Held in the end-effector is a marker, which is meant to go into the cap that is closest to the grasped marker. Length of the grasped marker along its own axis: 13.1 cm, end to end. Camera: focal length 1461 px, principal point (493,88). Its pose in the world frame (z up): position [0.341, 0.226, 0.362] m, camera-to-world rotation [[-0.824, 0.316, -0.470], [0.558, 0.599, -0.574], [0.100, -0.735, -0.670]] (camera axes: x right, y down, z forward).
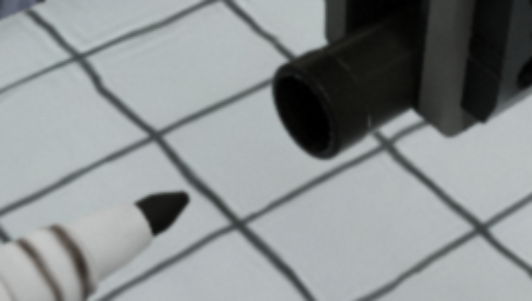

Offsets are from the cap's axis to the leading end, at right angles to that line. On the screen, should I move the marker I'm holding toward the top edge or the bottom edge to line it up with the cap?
top
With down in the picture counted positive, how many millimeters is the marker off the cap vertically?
2.3 mm
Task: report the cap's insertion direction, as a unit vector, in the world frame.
[-0.98, -0.19, -0.01]
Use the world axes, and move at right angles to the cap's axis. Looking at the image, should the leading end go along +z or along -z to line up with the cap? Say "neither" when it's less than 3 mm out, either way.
-z
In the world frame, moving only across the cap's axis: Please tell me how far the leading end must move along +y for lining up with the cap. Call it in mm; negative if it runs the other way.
-6.0
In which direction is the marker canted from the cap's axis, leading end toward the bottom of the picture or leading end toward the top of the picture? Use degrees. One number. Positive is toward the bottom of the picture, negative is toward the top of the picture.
0
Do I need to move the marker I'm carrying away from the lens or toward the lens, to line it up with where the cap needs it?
I need to move it away from the lens.
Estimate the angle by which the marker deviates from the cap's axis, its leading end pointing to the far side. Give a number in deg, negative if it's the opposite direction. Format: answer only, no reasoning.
0
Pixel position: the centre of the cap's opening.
(303,114)
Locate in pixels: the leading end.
(187,195)
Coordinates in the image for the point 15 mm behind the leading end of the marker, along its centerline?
(93,248)
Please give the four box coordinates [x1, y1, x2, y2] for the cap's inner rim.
[276, 75, 330, 152]
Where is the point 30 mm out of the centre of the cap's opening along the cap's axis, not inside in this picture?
(135,205)
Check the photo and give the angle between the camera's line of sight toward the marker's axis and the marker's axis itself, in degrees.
67°
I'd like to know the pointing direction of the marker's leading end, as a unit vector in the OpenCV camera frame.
[0.70, -0.42, 0.58]
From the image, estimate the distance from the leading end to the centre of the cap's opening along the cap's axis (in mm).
25.5 mm
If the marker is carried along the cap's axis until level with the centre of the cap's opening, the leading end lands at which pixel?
(330,116)
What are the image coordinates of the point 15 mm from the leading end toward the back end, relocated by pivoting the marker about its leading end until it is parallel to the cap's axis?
(92,248)
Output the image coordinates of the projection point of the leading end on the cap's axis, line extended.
(162,191)
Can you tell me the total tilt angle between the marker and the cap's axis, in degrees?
0°
